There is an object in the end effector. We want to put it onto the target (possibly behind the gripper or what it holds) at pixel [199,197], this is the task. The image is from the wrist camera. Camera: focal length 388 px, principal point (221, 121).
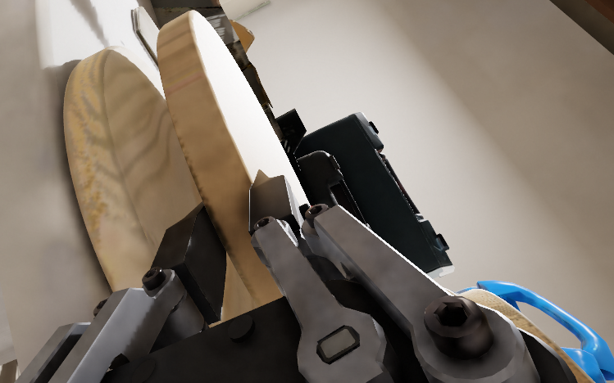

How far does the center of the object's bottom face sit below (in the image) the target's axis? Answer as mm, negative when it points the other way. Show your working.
Leading end at (249, 180), target at (199, 197)
Gap along the axis ≈ 32.3 mm
Pushed straight on, it lands at (201, 202)
Its miss has a component of 5.4 px down in the image
Scale that way ≈ 1.66 px/mm
Offset = 5.4 / 1.66 = 3.3 mm
Final answer: 3.3

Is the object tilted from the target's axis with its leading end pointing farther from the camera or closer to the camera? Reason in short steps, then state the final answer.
If it were straight, the object would be seen about 85° from end-on
It's seen about 80° from end-on
Its back end leans 85 - 80 = 5° closer to the camera, so its leading end points farther from the camera
Final answer: Farther

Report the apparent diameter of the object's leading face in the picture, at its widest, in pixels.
381

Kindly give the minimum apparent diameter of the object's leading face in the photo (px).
75

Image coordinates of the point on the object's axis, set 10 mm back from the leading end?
(264, 173)

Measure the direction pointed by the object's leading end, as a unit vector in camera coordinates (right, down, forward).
[-0.88, 0.44, 0.18]

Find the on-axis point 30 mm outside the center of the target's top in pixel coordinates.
(243, 176)

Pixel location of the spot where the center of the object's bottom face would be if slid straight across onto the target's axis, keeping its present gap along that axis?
(247, 175)

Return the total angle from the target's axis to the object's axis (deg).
5
